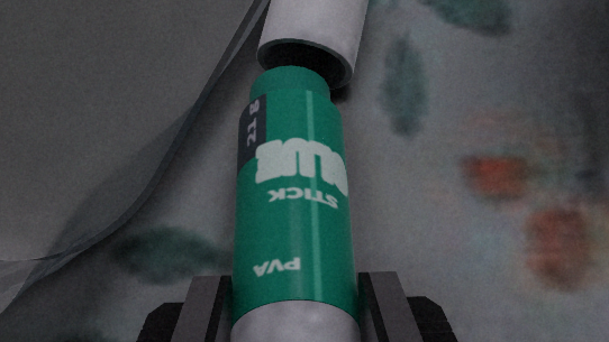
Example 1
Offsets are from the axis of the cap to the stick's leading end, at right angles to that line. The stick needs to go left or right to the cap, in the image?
Right
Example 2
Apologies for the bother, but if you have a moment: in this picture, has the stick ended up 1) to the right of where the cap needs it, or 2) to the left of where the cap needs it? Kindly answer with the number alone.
2
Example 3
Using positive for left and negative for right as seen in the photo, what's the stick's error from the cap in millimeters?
+2 mm
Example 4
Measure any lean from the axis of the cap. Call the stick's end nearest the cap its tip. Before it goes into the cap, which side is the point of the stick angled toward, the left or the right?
It's angled toward the left.
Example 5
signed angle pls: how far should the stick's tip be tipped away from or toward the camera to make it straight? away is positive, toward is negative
-21°
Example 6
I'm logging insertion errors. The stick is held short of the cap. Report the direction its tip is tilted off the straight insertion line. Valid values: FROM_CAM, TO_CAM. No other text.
FROM_CAM
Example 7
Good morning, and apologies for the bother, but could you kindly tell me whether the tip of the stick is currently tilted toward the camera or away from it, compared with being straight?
Away
